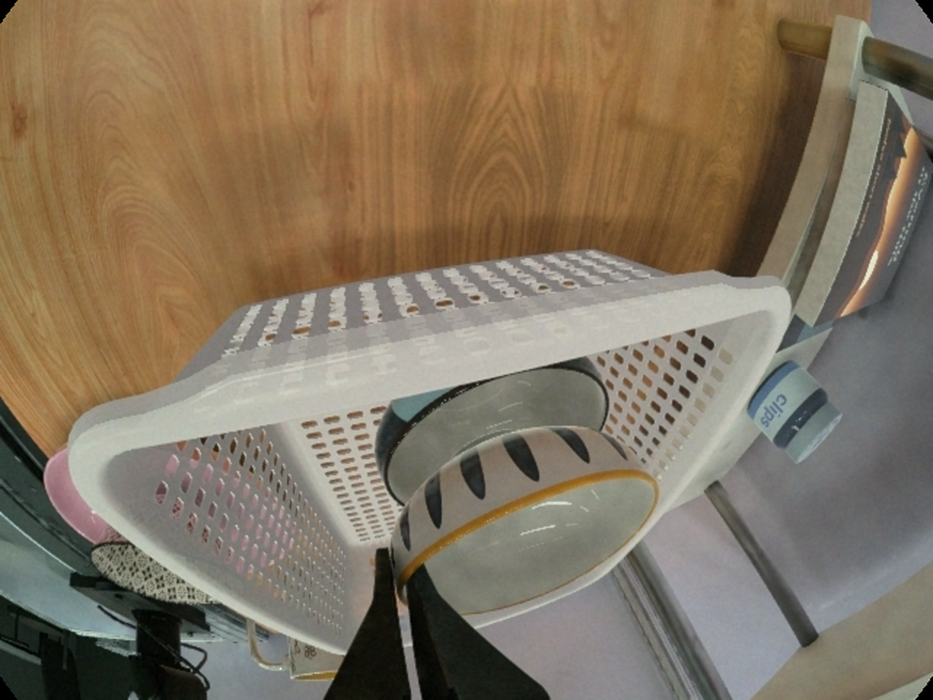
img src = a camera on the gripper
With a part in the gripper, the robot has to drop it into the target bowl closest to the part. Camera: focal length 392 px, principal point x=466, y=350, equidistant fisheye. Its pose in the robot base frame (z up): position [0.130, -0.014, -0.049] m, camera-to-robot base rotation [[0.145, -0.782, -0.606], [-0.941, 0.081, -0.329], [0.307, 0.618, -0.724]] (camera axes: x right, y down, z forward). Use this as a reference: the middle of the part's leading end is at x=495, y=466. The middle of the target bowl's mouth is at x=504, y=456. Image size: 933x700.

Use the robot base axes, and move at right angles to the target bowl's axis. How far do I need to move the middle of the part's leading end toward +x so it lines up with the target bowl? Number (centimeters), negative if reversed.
0.2
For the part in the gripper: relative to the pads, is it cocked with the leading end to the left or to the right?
Left
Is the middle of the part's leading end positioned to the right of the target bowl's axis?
No
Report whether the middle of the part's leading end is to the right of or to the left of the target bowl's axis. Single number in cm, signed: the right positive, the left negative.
-0.6
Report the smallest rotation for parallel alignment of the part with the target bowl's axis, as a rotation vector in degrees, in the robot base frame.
[2, -4, 0]
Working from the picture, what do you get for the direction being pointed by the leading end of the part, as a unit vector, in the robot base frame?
[-0.07, -0.03, -1.00]
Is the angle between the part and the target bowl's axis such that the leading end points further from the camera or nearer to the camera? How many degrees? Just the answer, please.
4.5° further
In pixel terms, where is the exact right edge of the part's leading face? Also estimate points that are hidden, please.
x=544, y=443
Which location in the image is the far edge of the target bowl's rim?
x=522, y=498
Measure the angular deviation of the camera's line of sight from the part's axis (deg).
56.3
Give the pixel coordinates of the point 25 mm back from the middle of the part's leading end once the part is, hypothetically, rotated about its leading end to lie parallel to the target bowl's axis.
x=514, y=510
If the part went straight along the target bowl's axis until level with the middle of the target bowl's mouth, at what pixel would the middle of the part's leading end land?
x=492, y=460
